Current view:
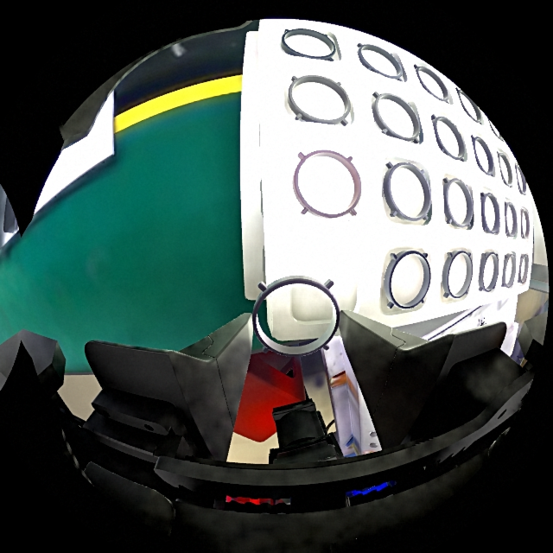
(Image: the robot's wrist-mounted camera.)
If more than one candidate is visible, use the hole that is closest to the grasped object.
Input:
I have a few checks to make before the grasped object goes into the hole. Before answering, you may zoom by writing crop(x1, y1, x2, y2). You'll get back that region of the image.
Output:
crop(160, 140, 430, 410)
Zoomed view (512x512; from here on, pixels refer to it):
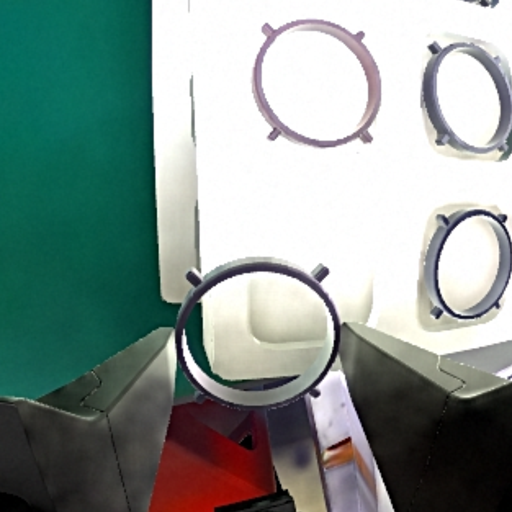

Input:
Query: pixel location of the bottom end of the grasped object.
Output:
[257, 332]

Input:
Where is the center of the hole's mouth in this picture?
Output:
[318, 276]

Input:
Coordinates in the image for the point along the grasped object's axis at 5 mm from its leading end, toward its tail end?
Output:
[258, 340]

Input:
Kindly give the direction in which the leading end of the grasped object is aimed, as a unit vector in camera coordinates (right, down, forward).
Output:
[0.00, -0.28, 0.96]

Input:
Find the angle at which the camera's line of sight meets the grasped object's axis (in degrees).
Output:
27

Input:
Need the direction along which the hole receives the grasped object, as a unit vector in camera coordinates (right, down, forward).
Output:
[-0.11, -0.17, 0.98]

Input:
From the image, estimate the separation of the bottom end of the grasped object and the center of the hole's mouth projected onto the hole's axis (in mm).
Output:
22

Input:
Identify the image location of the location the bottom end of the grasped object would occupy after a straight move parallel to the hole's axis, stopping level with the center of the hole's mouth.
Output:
[244, 310]

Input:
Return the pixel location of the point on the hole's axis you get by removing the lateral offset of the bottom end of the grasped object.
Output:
[342, 291]

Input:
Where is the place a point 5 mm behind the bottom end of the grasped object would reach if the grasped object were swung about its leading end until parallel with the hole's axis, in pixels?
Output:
[260, 338]

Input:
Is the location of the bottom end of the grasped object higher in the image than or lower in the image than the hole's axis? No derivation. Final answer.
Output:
lower

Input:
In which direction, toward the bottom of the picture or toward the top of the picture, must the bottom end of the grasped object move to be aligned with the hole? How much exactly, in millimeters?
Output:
11 mm up

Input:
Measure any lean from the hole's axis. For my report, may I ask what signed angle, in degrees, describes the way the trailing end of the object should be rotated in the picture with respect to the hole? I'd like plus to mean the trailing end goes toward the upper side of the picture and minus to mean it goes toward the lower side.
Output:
+7°

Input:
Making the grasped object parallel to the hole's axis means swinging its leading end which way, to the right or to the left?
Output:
left

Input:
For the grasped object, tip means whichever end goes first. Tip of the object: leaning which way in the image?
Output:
Right

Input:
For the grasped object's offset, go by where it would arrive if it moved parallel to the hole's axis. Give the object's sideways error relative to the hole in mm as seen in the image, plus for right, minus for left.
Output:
-26 mm

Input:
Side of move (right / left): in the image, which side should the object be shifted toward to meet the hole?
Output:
Right

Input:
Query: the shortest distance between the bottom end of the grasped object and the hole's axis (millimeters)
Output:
28
